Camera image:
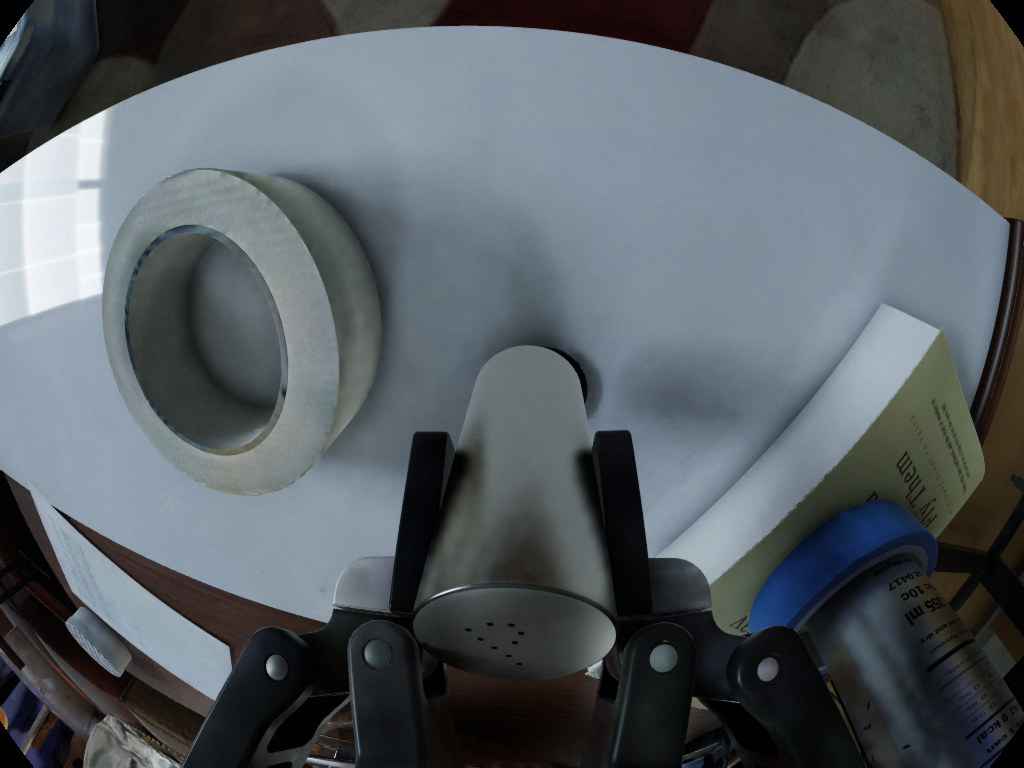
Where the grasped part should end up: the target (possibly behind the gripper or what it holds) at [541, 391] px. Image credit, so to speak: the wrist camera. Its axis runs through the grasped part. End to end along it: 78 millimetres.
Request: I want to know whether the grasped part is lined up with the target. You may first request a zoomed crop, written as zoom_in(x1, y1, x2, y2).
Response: zoom_in(240, 190, 790, 740)
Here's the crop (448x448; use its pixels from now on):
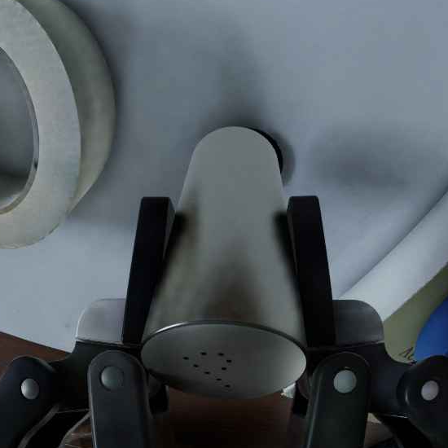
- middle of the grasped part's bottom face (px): (234, 167)
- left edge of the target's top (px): (207, 164)
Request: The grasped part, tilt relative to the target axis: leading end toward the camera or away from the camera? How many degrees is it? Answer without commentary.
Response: toward, 7°
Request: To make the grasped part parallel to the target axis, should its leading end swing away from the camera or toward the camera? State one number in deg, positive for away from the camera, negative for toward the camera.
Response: +7
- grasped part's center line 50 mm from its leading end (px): (229, 267)
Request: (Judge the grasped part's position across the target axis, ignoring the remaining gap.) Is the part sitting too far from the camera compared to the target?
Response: No
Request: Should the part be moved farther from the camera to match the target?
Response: Yes
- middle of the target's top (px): (245, 164)
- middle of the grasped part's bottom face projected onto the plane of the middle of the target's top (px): (235, 146)
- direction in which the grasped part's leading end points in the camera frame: [0.06, -0.46, 0.89]
